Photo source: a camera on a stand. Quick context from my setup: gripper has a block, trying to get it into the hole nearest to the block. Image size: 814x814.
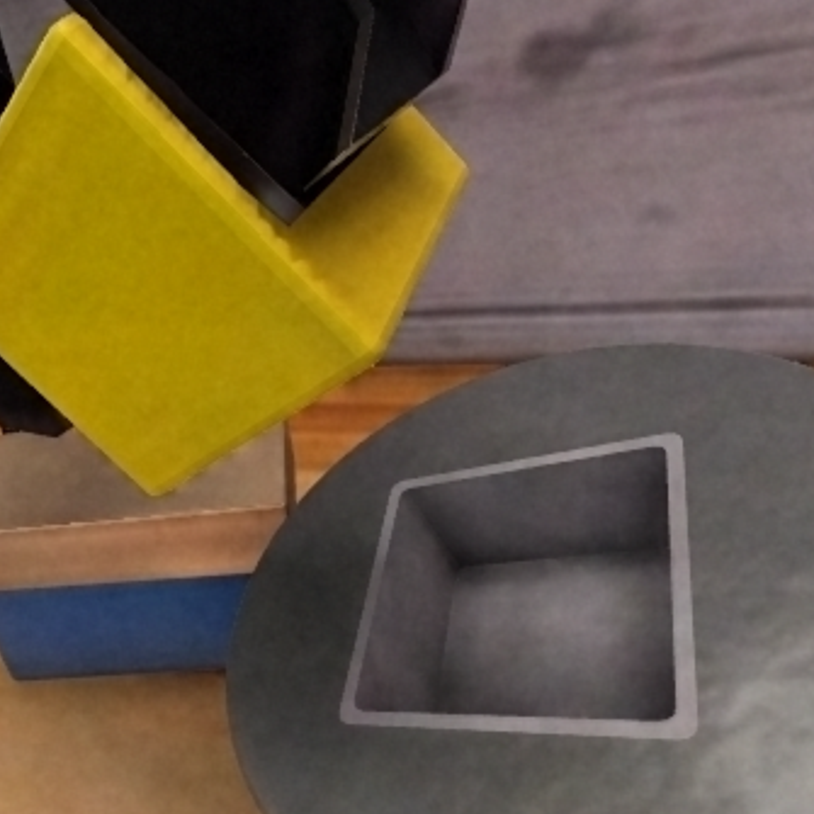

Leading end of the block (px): [311, 341]
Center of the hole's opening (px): [507, 578]
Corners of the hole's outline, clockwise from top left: [401, 489], [666, 444], [676, 722], [351, 710]
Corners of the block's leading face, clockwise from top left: [269, 328], [477, 169], [386, 363], [152, 505]
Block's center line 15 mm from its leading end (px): [189, 218]
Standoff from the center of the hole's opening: 37.4 mm
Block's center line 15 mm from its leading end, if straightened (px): [214, 204]
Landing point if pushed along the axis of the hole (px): [488, 590]
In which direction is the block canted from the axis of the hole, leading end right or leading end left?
Right
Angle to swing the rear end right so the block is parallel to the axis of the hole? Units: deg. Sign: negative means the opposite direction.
9
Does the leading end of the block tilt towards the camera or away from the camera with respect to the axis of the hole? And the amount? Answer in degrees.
15 degrees towards
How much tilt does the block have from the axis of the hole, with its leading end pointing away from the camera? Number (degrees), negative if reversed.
-15
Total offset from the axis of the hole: 2.2 mm
